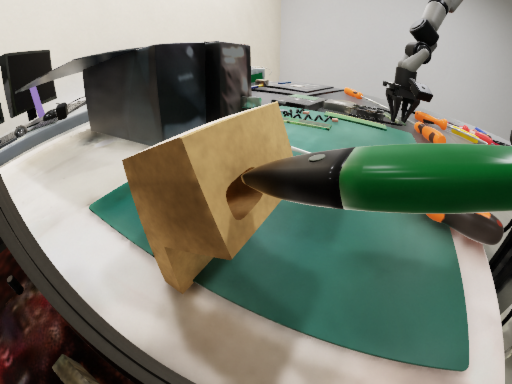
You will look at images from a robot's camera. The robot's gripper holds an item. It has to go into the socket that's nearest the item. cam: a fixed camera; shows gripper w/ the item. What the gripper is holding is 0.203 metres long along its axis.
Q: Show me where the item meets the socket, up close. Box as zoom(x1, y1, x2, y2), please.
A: zoom(120, 80, 410, 370)
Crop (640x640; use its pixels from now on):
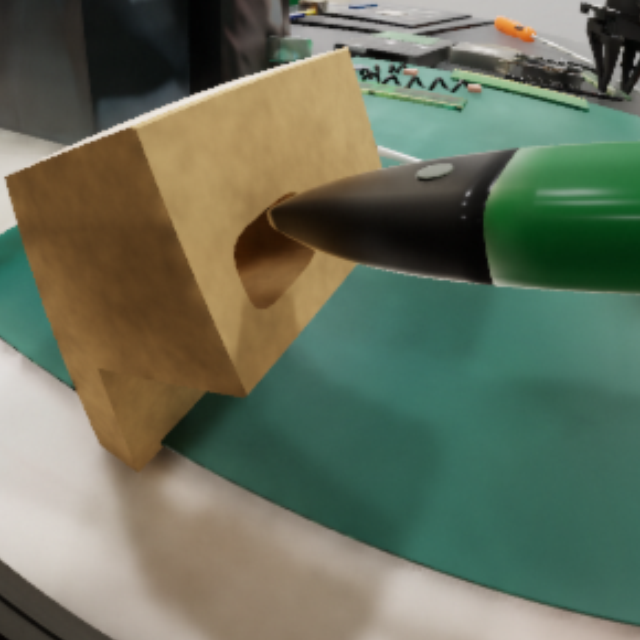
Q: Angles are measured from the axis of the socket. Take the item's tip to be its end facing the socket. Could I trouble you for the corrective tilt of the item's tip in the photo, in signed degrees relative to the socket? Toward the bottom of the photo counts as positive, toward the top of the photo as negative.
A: +3°
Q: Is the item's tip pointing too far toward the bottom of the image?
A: No
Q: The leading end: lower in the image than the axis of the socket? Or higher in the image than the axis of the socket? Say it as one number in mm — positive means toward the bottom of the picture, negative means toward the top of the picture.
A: -5
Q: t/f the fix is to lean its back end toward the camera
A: false
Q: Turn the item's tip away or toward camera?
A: toward
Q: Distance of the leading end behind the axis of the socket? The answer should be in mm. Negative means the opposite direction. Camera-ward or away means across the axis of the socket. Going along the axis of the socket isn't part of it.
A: -2
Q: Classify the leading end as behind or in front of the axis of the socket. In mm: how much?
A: In front, 2 mm
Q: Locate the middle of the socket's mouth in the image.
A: (279, 247)
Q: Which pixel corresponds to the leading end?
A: (273, 216)
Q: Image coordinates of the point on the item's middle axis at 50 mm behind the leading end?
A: (614, 209)
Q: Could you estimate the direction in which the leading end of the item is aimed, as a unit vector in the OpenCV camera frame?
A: [-0.76, -0.02, 0.65]
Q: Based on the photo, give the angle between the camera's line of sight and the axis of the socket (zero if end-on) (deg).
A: 53°
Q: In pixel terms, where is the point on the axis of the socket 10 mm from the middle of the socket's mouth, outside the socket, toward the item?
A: (332, 244)
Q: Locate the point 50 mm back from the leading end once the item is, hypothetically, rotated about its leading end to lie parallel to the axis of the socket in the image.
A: (614, 185)
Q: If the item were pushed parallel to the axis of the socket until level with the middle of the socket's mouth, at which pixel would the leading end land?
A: (267, 217)
